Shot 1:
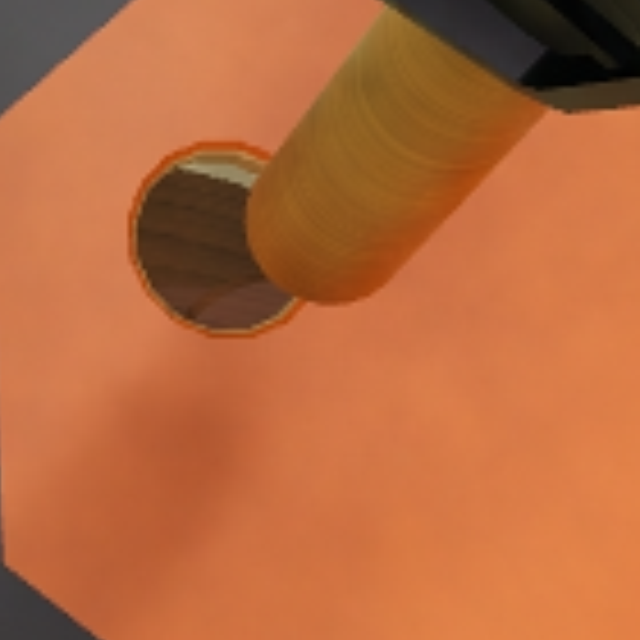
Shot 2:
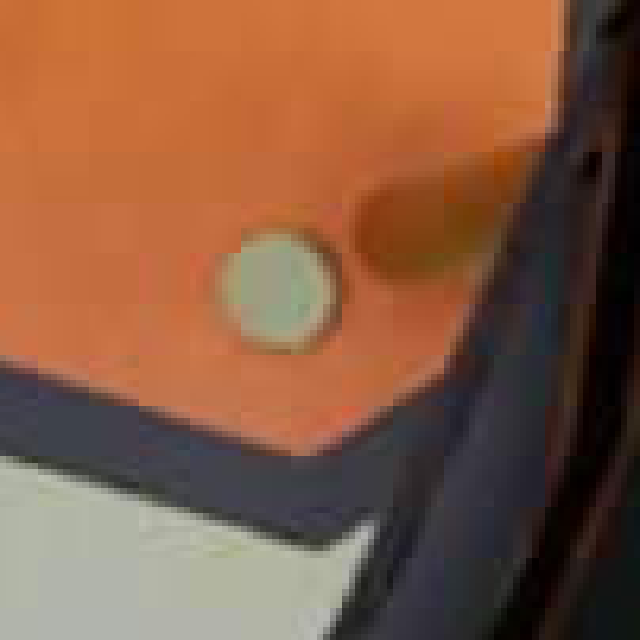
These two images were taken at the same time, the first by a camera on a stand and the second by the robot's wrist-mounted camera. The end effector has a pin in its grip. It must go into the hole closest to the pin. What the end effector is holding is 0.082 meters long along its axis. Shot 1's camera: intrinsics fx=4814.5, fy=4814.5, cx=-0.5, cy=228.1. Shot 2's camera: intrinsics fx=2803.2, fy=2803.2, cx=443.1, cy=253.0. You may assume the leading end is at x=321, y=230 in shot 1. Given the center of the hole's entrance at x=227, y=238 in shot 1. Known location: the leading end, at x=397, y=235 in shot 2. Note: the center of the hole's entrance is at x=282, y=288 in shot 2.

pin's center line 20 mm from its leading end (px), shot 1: x=410, y=125
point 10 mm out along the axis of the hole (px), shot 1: x=277, y=192
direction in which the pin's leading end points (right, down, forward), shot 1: [-0.13, 0.23, 0.96]
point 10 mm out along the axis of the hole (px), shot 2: x=308, y=272
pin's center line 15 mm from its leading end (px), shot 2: x=460, y=220
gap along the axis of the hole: 21 mm
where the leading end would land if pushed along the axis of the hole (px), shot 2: x=334, y=270
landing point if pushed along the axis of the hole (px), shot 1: x=212, y=323
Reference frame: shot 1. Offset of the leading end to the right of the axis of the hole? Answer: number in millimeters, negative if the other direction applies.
-1
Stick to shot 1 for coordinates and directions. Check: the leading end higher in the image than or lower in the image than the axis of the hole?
lower
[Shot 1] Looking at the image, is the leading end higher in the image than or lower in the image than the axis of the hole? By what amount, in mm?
lower, 5 mm
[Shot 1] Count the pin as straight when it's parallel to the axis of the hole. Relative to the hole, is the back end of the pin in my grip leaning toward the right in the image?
No
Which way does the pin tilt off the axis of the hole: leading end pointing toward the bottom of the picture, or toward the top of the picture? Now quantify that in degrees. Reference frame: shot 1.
0 deg
